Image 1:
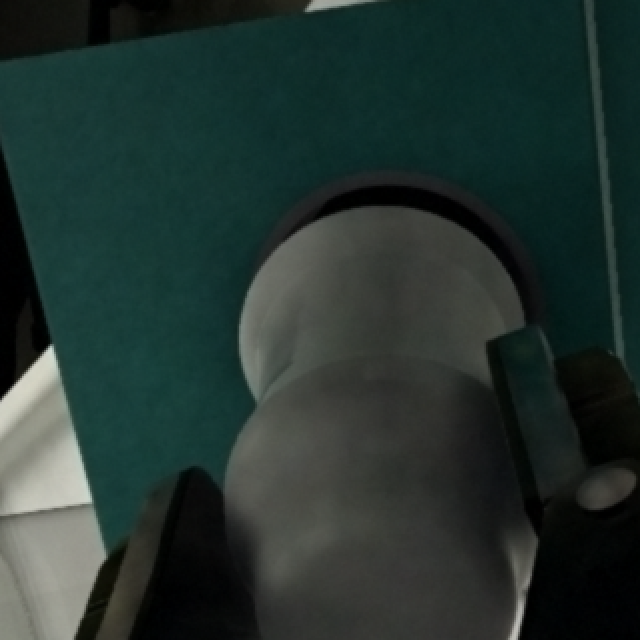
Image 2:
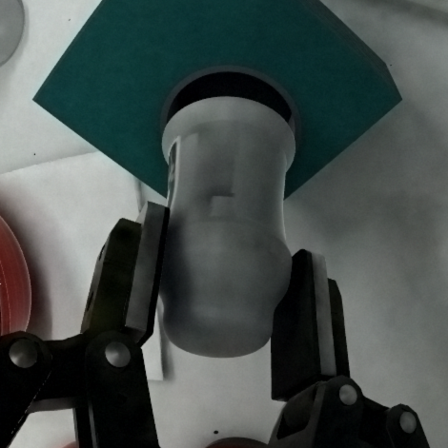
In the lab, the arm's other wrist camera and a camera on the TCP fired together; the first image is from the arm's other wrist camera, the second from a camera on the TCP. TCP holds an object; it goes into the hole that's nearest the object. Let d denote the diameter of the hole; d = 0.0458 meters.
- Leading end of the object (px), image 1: (382, 340)
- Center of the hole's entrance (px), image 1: (394, 323)
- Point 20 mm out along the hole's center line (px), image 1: (368, 362)
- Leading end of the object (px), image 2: (228, 145)
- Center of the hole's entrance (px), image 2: (230, 131)
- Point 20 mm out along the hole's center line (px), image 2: (224, 162)
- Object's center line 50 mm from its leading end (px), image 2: (220, 275)
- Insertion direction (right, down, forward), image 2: [0.07, -0.50, 0.86]
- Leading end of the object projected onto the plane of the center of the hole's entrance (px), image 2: (231, 130)
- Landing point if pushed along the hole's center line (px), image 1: (395, 321)
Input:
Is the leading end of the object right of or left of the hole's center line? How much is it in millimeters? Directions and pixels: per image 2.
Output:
0 mm
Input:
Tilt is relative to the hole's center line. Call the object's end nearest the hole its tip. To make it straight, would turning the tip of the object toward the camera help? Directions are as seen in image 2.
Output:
No
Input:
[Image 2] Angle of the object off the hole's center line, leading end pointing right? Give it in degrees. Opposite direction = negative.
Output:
-4
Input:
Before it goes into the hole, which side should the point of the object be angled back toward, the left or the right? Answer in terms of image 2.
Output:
It should be angled back toward the right.
